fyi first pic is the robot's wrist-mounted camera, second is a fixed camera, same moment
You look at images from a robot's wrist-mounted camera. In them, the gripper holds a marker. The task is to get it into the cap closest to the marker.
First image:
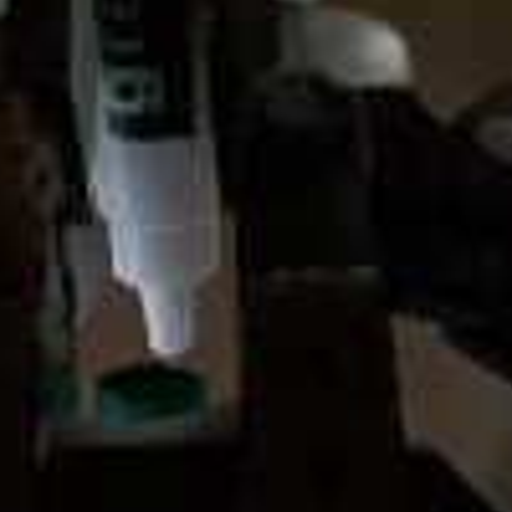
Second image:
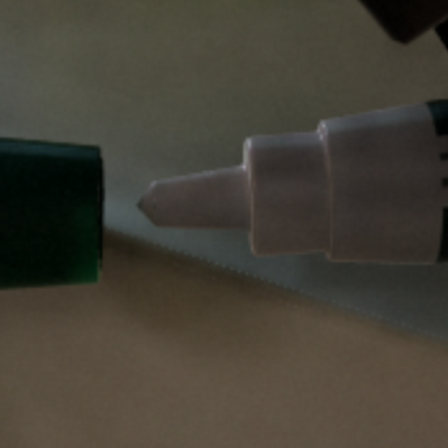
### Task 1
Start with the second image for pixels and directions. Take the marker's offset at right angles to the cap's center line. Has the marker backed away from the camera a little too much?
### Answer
No

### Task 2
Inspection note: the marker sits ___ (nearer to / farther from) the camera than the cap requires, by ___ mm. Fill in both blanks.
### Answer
Nearer to, 3.5 mm

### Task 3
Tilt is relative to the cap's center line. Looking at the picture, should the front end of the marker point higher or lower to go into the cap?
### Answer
higher

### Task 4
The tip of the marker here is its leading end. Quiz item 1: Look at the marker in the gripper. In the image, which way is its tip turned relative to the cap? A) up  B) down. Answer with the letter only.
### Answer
B

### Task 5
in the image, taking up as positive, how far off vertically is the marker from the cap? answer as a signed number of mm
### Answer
+1.1 mm

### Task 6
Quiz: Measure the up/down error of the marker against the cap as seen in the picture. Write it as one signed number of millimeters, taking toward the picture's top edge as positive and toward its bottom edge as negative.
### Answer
+1.1 mm

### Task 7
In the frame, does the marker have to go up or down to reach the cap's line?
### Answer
It has to go down in the frame.
